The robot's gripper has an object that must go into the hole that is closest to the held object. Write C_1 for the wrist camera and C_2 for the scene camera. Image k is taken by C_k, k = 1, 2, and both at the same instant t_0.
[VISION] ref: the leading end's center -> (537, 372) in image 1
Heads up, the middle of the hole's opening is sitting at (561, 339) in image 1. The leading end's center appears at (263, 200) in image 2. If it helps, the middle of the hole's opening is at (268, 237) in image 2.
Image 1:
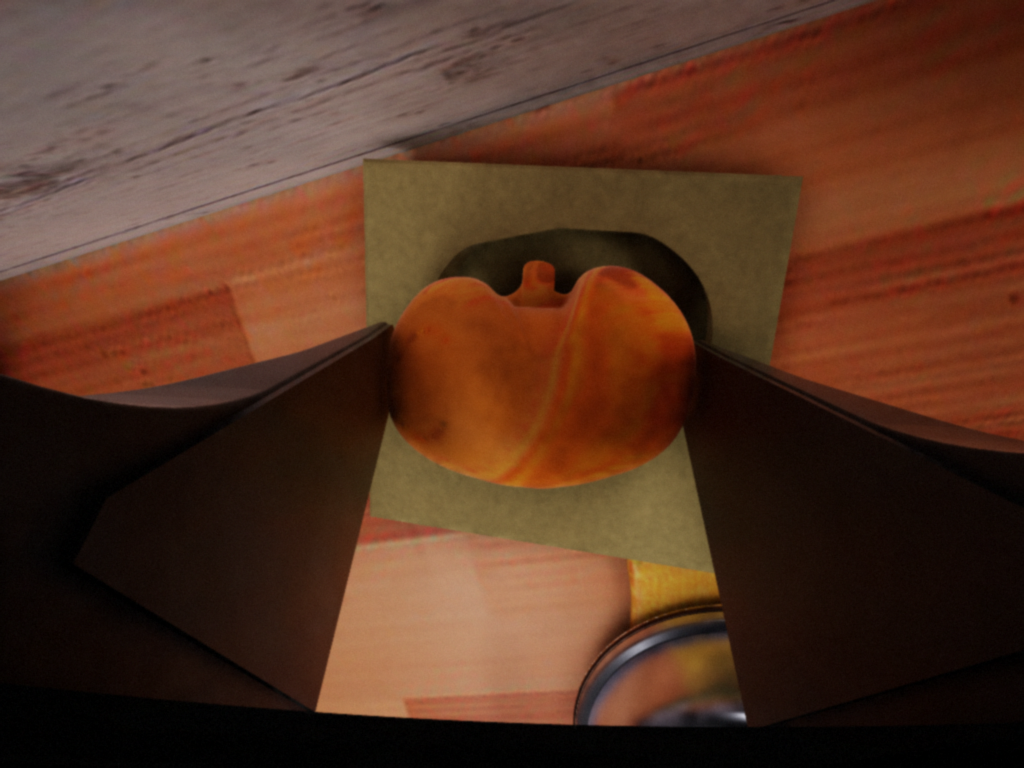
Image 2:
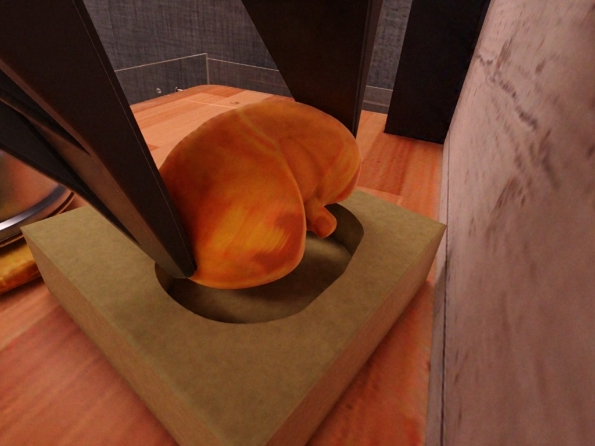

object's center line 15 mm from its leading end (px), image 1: (542, 388)
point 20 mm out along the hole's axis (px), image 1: (546, 360)
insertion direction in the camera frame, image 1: [0.22, -0.27, 0.94]
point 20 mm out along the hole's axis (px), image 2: (270, 176)
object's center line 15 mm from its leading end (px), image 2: (258, 158)
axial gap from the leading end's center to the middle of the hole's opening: 8.9 mm
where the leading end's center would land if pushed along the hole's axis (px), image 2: (262, 225)
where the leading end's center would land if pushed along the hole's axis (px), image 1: (544, 362)
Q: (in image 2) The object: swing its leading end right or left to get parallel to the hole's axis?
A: left
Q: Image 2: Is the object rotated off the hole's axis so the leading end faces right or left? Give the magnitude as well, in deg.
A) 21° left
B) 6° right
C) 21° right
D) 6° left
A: B
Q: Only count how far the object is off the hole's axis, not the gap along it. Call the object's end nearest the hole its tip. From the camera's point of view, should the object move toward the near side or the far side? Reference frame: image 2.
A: Toward the near side.
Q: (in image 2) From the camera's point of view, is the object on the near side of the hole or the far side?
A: The far side.
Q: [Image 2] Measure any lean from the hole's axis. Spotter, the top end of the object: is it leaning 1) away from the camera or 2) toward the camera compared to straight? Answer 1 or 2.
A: 2
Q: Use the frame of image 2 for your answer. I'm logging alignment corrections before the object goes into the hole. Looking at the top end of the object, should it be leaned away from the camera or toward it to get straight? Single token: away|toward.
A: away
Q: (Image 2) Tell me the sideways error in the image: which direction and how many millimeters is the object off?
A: Left, 1.9 mm
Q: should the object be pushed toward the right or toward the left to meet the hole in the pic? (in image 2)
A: toward the right
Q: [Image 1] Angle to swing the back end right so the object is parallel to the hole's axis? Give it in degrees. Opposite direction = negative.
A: -14
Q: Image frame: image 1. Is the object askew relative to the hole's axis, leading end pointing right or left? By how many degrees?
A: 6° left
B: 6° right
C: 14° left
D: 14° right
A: C
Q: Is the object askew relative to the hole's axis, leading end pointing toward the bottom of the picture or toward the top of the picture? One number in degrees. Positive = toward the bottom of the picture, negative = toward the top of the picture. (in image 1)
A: 3
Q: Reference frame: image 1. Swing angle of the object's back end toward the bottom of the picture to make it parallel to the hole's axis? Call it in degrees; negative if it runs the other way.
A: 3
